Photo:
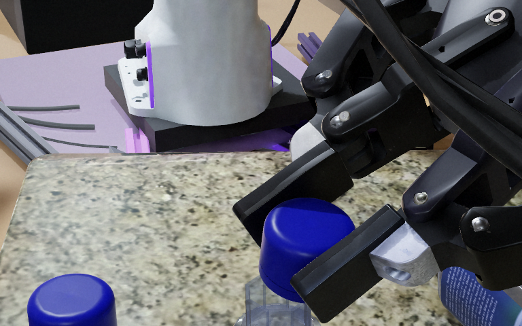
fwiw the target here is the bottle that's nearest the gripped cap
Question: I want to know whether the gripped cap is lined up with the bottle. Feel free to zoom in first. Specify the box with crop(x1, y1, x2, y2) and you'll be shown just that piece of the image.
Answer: crop(180, 116, 390, 326)
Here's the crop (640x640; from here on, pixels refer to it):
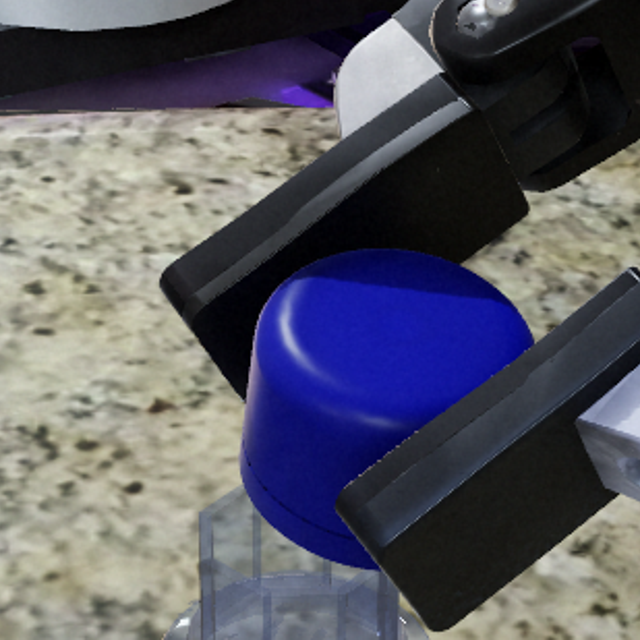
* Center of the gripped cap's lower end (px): (376, 471)
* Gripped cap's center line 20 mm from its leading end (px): (400, 330)
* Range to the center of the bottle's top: 30.4 cm
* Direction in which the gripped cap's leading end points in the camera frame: [-0.10, 0.79, 0.61]
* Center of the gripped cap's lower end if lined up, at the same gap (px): (301, 403)
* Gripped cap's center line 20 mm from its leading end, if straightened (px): (382, 312)
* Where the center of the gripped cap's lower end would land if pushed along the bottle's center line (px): (371, 603)

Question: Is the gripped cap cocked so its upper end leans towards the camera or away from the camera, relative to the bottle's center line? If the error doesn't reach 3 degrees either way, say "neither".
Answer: Towards

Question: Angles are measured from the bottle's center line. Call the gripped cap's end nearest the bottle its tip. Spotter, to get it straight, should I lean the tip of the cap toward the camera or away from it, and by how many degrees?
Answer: Toward the camera, 8°

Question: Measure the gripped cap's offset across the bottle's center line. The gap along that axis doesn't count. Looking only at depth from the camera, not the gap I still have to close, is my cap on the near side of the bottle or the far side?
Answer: It's on the near side.

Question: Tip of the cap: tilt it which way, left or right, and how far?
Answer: 5° to the right

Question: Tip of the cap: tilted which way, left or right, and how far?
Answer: 5° to the left
